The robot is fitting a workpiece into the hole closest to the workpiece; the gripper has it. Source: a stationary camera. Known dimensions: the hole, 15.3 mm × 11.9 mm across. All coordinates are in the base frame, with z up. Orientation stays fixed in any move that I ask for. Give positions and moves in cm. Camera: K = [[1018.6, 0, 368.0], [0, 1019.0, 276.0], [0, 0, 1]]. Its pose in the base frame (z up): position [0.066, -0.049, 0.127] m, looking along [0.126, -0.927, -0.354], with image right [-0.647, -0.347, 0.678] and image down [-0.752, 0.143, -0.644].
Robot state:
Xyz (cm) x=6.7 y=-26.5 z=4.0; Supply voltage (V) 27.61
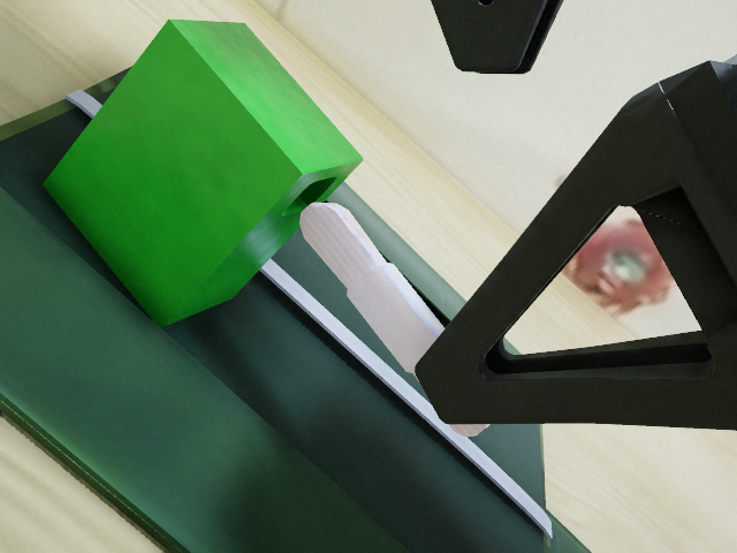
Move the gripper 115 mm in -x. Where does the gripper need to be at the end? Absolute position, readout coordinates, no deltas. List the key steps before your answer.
Now at x=6.7 y=-26.5 z=4.0
Move by x=-11.5 y=0.0 z=0.0
x: 6.7 - 11.5 = -4.8
y: -26.5 + 0.0 = -26.5
z: 4.0 + 0.0 = 4.0
=> x=-4.8 y=-26.5 z=4.0
